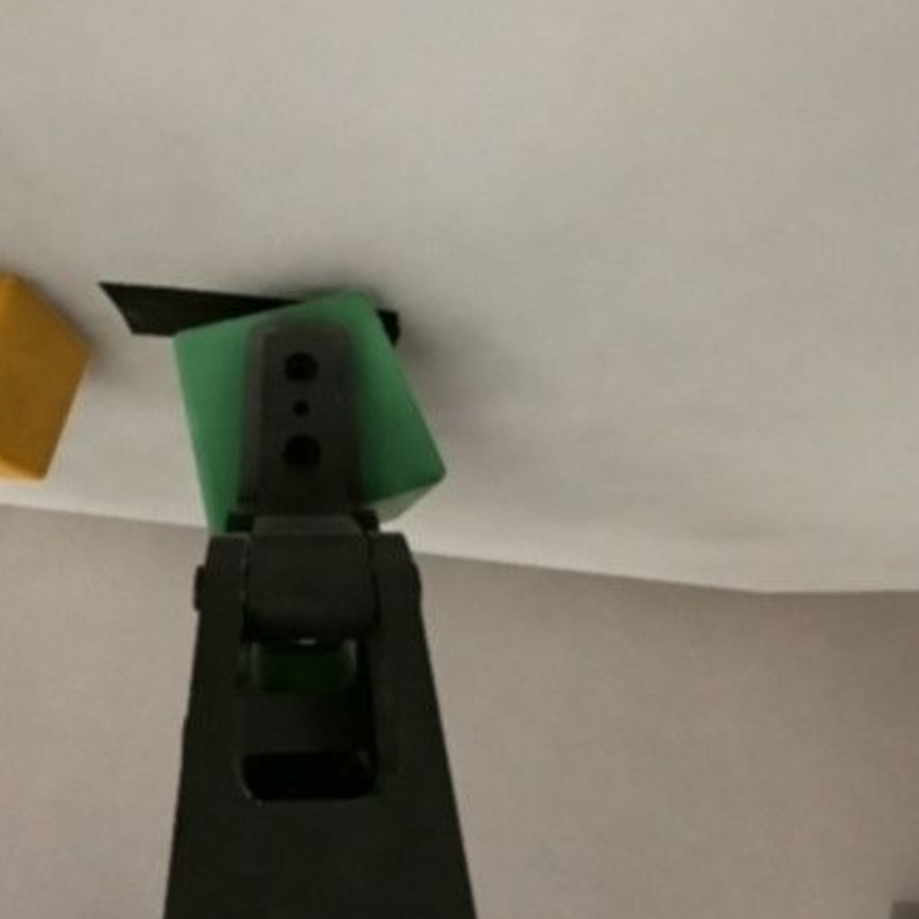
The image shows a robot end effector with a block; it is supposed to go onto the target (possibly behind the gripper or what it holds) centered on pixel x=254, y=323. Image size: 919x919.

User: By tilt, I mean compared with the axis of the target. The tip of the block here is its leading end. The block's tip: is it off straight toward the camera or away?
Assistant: Away, by 4.3°.
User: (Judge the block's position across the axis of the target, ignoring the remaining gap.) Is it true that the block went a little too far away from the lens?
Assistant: No
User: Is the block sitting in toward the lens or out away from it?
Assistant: in
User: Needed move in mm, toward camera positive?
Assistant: -6.8 mm
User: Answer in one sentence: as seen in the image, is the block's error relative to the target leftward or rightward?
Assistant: Its error is rightward.
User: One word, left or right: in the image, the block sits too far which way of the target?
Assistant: right
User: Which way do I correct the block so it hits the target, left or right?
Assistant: left
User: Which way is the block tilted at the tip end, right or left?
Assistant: Left
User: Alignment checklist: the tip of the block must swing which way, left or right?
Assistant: right
